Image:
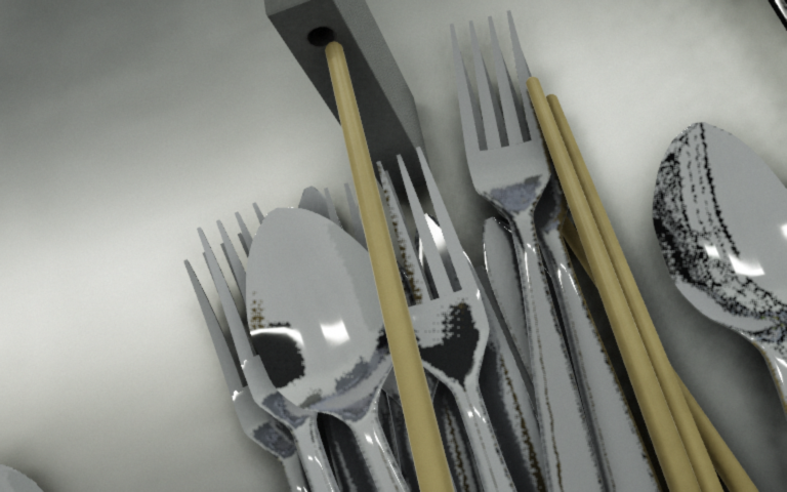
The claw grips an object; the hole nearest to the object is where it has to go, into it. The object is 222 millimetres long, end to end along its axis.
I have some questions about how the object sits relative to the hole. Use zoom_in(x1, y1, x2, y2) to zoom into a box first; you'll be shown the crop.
zoom_in(260, 30, 390, 160)
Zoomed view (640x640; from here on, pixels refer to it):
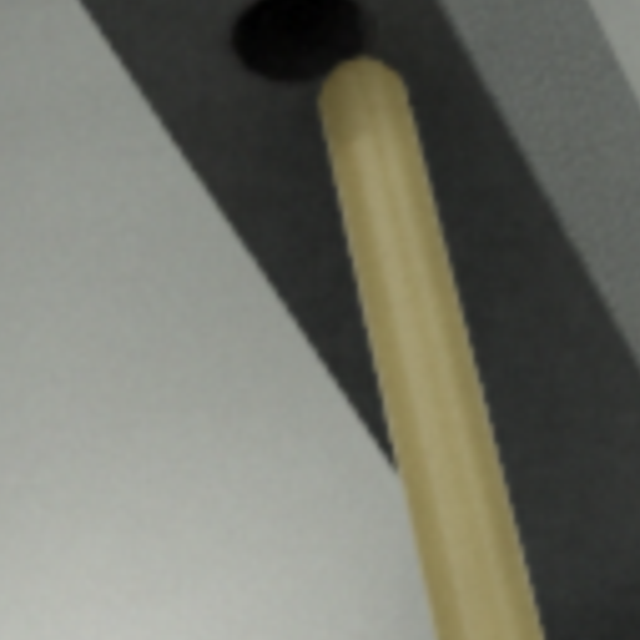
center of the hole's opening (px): (300, 34)
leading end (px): (356, 74)
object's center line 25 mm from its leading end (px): (469, 555)
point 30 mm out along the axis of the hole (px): (397, 573)
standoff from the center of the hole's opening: 1.5 mm
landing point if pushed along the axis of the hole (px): (352, 49)
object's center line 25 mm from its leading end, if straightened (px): (440, 519)
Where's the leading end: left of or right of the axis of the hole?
right
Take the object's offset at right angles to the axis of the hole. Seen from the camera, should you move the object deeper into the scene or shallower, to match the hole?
Shallower
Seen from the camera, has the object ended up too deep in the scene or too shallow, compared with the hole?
Too deep
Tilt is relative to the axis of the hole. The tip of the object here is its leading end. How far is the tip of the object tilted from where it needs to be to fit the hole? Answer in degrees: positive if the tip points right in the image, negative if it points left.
-2°
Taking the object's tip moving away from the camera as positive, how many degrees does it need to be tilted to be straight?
8°
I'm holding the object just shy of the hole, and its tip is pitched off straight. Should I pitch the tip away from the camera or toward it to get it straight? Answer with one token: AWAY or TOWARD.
AWAY
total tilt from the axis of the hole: 8 degrees
